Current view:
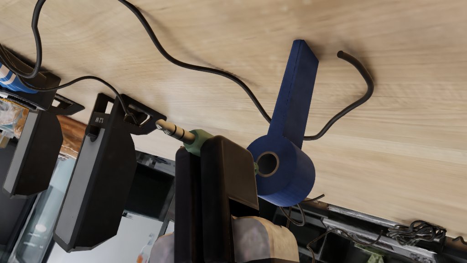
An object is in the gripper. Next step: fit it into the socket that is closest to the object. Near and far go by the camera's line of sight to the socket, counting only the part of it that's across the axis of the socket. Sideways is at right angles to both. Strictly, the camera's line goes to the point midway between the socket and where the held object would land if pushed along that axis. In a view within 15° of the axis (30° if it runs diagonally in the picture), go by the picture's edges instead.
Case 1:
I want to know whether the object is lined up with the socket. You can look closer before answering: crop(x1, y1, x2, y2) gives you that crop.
crop(220, 120, 320, 220)
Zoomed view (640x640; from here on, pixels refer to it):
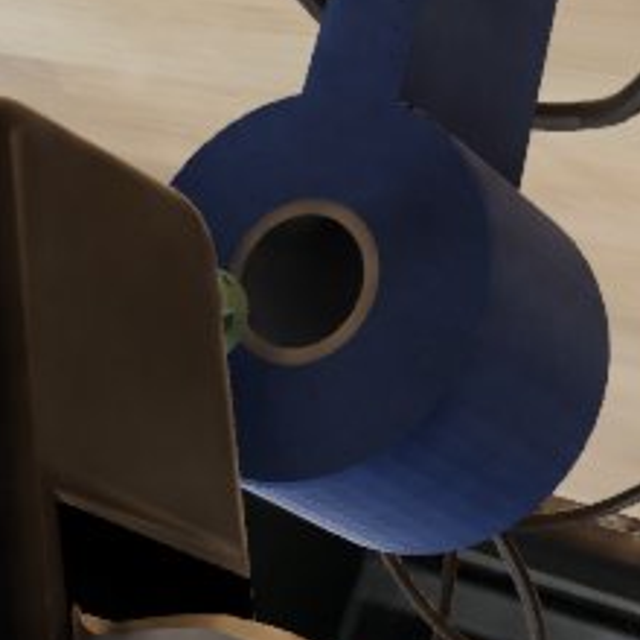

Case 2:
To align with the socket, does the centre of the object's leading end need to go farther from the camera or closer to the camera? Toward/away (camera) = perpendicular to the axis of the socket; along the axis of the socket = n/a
closer

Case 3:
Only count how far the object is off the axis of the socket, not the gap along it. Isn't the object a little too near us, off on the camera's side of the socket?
No

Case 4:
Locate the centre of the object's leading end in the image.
[207, 317]

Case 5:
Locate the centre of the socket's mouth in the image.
[300, 280]

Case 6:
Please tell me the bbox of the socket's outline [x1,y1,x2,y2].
[239, 213, 363, 349]

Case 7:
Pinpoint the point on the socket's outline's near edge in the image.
[352, 312]

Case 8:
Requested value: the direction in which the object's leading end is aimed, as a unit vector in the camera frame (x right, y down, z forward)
[0.55, 0.33, 0.77]

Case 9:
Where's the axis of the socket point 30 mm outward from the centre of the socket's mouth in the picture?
[24, 99]

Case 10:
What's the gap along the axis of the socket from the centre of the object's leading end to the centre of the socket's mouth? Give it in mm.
3.2 mm

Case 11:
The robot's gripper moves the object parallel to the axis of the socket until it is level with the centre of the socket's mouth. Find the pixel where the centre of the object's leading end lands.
[233, 332]
